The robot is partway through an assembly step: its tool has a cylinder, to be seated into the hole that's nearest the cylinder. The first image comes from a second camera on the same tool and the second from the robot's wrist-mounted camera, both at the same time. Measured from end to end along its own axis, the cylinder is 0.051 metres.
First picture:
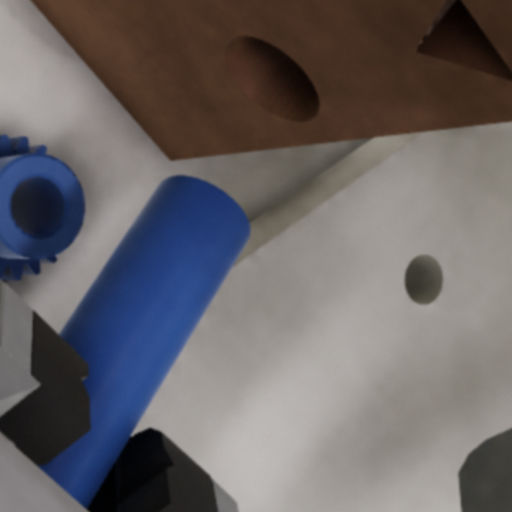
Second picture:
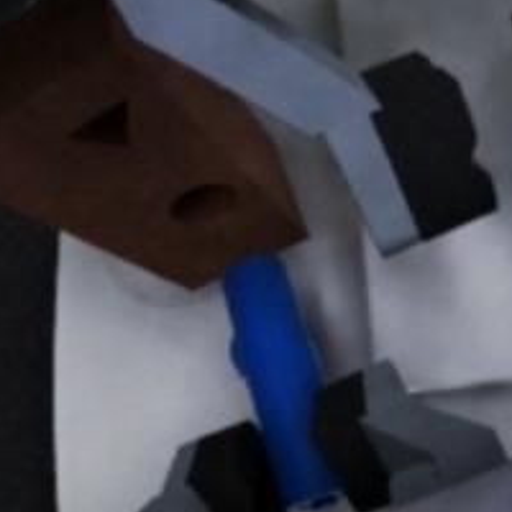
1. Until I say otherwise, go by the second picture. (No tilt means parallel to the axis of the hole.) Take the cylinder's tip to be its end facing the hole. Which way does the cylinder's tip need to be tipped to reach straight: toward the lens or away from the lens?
Toward the lens, by 11.0°.

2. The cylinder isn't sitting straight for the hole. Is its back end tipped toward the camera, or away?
Toward

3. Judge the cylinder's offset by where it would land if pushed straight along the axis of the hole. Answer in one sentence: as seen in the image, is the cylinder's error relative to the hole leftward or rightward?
Its error is rightward.

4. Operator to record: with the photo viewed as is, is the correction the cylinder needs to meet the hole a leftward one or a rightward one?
Leftward
